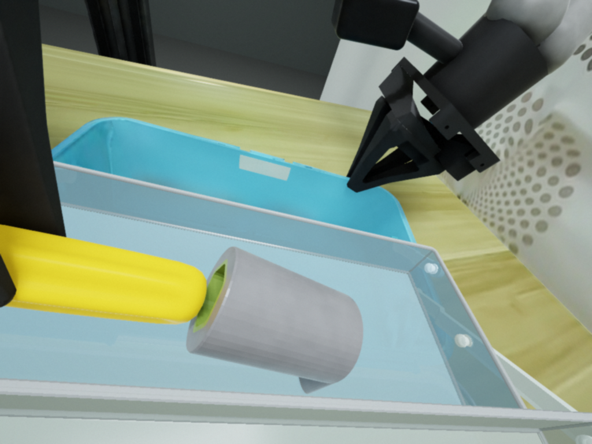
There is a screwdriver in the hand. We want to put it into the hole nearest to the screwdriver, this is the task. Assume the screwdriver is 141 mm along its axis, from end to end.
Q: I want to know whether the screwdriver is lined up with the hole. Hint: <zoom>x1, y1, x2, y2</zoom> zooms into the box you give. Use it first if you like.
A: <zoom>0, 154, 290, 444</zoom>
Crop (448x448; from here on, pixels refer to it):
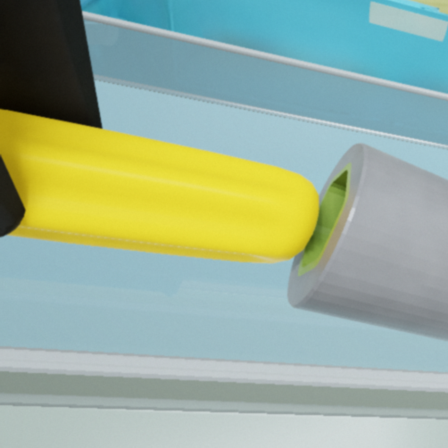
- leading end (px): (313, 221)
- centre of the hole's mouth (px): (325, 216)
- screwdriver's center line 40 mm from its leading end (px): (59, 180)
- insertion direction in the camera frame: [0.81, 0.43, 0.40]
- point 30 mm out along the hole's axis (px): (153, 160)
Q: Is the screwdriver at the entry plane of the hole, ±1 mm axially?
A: yes
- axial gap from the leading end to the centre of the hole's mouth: 1 mm
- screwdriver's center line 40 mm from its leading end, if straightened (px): (77, 146)
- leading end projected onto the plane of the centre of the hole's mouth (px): (317, 223)
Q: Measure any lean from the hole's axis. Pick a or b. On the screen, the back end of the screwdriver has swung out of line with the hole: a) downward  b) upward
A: a
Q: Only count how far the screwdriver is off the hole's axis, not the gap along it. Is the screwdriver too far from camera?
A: Yes
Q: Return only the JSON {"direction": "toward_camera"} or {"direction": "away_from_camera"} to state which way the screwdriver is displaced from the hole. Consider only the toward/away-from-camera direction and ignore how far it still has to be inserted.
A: {"direction": "away_from_camera"}
